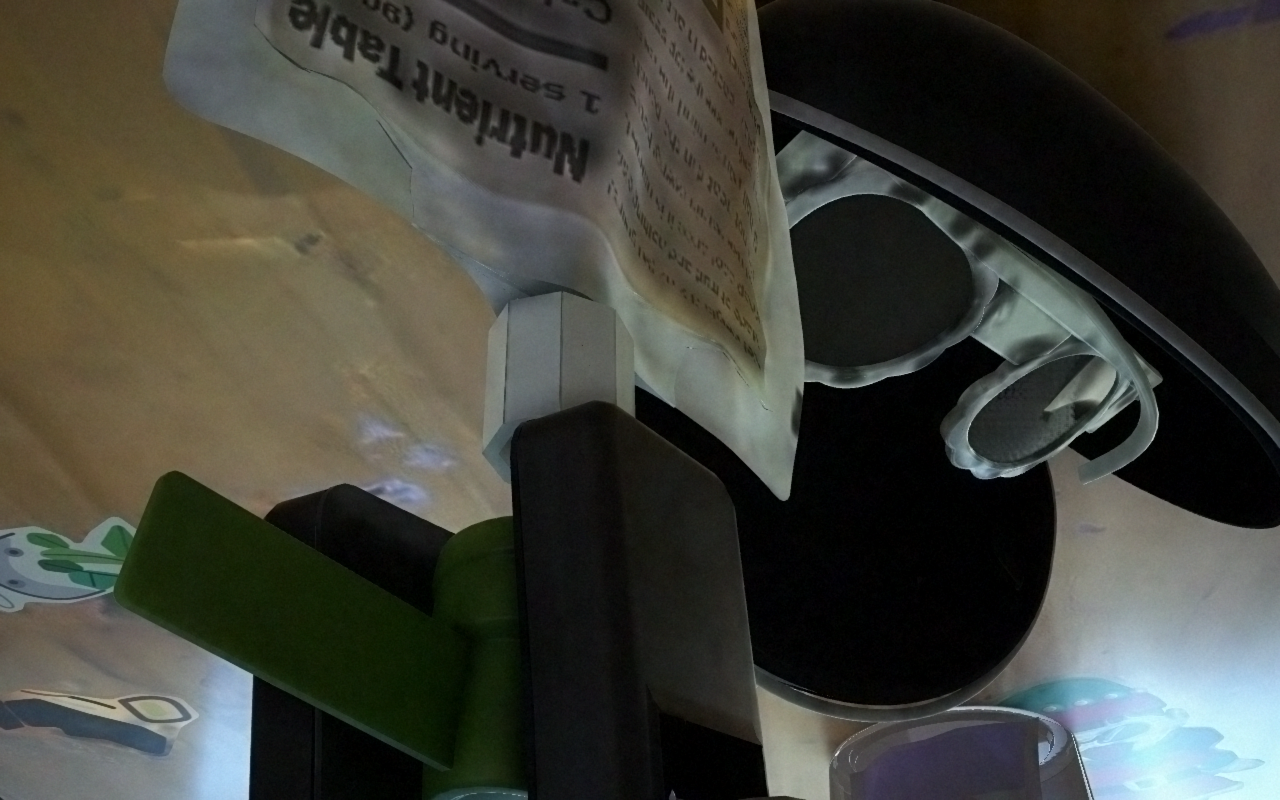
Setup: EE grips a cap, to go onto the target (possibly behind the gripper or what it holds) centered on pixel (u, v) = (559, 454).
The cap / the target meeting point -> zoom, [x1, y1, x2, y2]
[230, 240, 790, 800]
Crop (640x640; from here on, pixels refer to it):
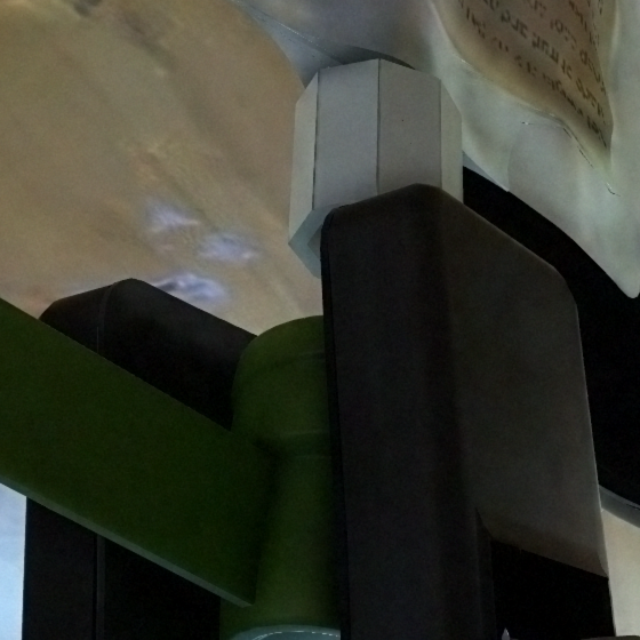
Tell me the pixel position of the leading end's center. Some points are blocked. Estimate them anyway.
(371, 383)
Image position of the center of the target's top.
(376, 245)
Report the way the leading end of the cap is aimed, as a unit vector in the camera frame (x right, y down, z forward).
[0.12, -0.78, 0.61]
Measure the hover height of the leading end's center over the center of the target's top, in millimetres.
10.8
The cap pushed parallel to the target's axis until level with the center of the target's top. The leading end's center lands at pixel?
(372, 250)
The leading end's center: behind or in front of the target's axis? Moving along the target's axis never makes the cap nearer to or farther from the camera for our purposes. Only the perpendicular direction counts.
behind
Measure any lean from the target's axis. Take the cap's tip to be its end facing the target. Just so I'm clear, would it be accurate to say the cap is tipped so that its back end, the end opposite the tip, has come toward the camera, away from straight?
Yes
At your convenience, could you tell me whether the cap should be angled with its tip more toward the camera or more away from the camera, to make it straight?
Toward
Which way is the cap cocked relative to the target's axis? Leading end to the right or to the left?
right
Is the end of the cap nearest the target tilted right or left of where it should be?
right
